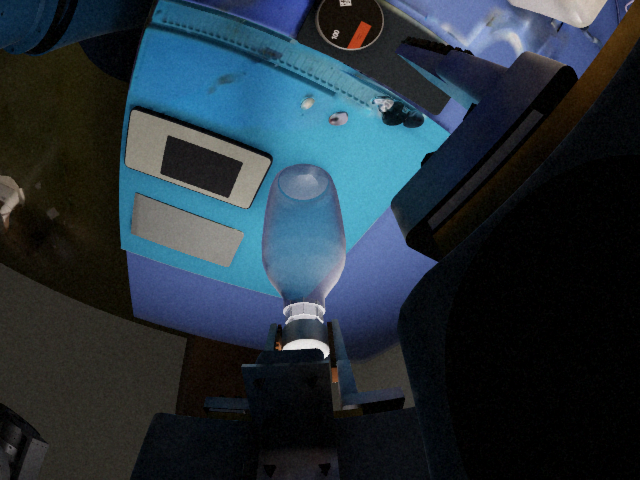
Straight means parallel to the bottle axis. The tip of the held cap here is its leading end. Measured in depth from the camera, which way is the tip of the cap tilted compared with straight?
Away from the camera
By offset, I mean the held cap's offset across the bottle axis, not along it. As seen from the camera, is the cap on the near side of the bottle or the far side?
far
